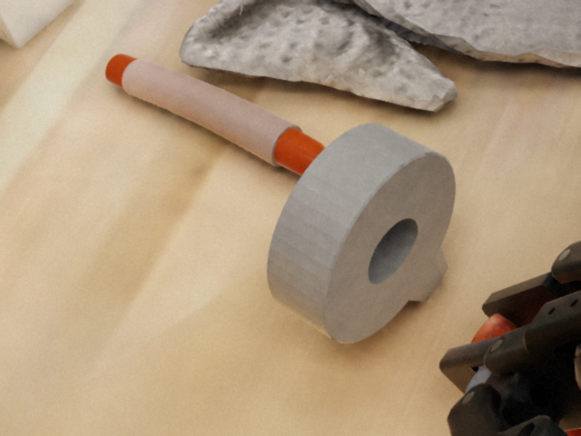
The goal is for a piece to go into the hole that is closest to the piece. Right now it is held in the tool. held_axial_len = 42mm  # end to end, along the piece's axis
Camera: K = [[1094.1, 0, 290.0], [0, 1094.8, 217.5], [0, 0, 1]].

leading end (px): (480,338)
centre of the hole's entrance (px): (393,250)
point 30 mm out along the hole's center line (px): (476,298)
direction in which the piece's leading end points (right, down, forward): [-0.77, -0.50, 0.39]
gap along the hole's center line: 0.0335 m
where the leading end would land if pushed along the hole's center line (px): (389,284)
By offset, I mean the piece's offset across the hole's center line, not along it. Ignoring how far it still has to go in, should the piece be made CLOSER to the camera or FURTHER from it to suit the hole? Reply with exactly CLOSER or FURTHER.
CLOSER
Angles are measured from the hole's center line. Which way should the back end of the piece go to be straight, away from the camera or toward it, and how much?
Toward the camera, 7 degrees.
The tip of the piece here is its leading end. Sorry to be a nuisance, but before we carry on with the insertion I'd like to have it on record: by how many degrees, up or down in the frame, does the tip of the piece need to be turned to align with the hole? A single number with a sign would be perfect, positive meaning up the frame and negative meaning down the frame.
-2°
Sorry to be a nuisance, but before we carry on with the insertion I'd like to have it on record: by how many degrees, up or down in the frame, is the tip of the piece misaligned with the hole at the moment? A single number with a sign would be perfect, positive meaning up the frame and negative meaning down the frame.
+2°
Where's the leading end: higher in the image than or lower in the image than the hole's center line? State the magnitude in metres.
0.0095 m lower
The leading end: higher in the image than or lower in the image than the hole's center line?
lower
